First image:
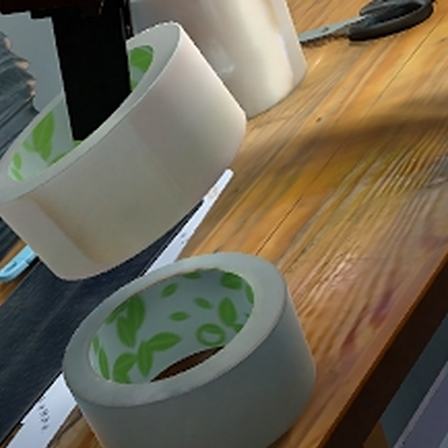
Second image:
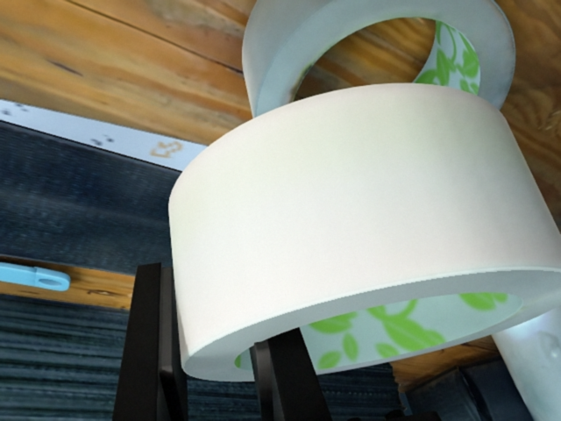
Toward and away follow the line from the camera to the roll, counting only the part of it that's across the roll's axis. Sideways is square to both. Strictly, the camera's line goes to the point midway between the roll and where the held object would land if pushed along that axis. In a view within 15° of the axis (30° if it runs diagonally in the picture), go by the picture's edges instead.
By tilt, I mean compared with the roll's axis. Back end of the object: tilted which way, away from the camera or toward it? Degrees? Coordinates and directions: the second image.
Away from the camera, 13°
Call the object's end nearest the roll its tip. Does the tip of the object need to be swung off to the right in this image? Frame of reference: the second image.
No.
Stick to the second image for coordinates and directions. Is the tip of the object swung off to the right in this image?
Yes.
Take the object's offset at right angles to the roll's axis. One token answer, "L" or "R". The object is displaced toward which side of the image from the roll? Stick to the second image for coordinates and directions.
L
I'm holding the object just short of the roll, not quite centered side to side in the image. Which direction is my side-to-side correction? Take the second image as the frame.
Rightward.
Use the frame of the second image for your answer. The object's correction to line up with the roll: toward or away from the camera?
Away
